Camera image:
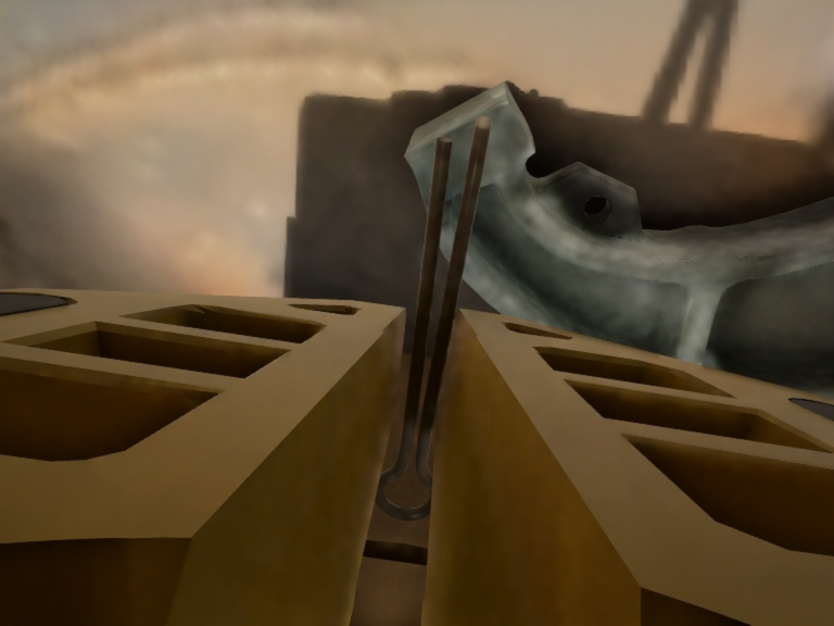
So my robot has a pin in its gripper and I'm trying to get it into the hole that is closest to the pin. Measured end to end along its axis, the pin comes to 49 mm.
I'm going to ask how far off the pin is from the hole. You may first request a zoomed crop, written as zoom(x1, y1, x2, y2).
zoom(210, 236, 600, 626)
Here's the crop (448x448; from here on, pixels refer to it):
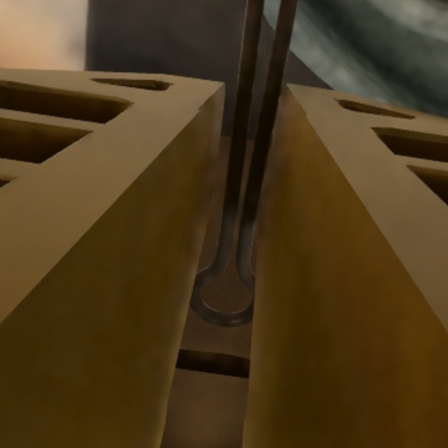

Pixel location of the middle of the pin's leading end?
(221, 325)

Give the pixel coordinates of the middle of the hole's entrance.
(213, 362)

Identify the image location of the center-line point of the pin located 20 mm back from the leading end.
(245, 168)

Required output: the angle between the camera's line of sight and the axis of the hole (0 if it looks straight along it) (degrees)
43.4 deg

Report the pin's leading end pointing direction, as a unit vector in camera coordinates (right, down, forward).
[-0.12, 0.87, 0.47]

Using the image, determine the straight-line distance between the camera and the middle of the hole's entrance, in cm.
9.7 cm

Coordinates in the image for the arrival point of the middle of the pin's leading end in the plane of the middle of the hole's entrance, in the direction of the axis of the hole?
(214, 382)

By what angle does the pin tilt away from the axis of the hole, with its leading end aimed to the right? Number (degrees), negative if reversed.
-0.7

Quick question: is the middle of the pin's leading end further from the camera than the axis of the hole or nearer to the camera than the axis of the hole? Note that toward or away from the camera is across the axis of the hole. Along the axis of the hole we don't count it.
Nearer
